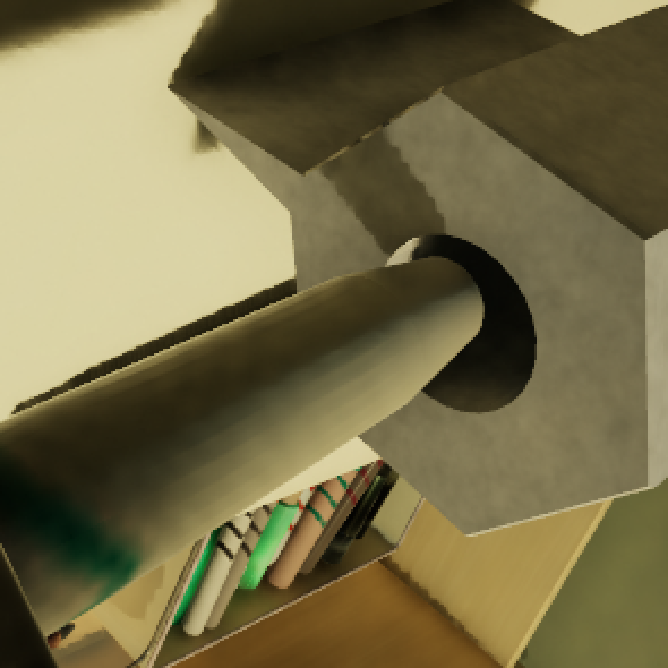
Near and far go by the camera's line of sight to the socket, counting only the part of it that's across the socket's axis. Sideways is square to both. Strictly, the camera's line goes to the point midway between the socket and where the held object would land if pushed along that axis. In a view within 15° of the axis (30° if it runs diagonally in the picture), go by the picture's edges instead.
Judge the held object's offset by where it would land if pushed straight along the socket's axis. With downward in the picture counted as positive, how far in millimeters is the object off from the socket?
-2.3 mm
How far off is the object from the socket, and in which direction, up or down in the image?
2.3 mm up
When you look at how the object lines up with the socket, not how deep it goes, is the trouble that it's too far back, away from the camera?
No
